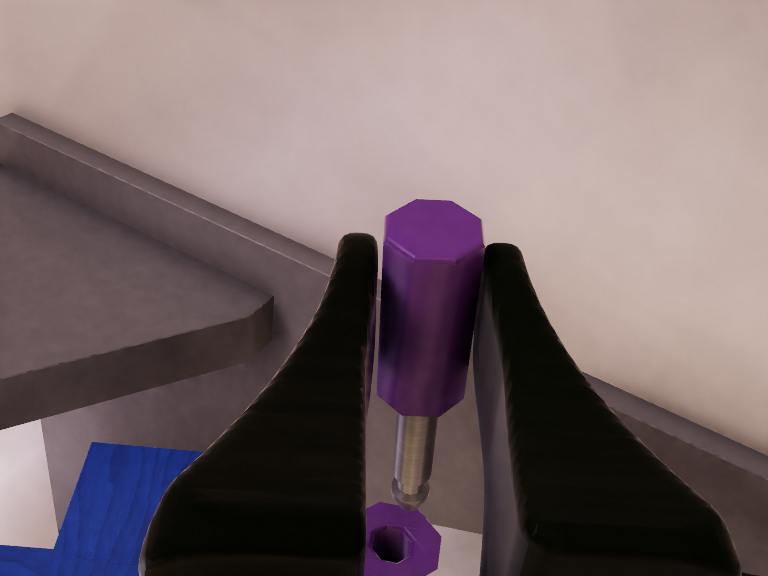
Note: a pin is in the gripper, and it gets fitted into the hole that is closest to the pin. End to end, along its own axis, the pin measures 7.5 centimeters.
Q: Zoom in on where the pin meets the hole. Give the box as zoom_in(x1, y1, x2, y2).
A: zoom_in(300, 336, 540, 576)
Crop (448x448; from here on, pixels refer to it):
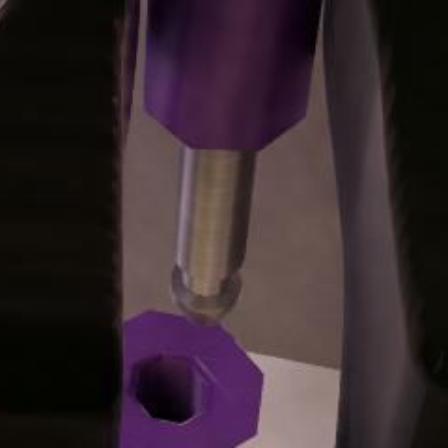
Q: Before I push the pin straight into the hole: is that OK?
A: Not yet. Tilt the pin's back end 3° right and 7° away from the camera, pivoting on its leading end. Move the pin 2 mm left. Then push it straight in.
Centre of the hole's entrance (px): (172, 387)
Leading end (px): (203, 313)
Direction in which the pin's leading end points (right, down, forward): [-0.04, 0.74, 0.67]
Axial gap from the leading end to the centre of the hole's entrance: 14 mm
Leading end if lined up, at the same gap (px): (186, 309)
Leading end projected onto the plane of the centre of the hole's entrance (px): (188, 390)
